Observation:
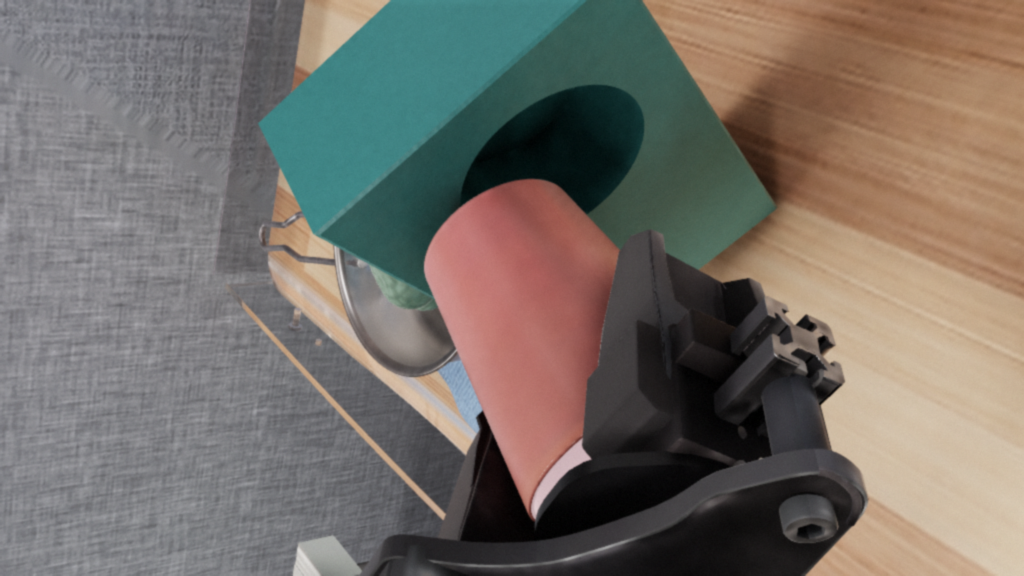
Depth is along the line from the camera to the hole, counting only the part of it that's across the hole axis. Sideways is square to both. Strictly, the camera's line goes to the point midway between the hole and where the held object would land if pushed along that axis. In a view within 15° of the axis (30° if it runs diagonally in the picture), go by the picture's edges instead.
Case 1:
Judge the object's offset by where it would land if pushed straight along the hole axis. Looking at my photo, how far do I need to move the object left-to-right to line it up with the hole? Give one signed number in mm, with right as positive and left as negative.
+17.5 mm
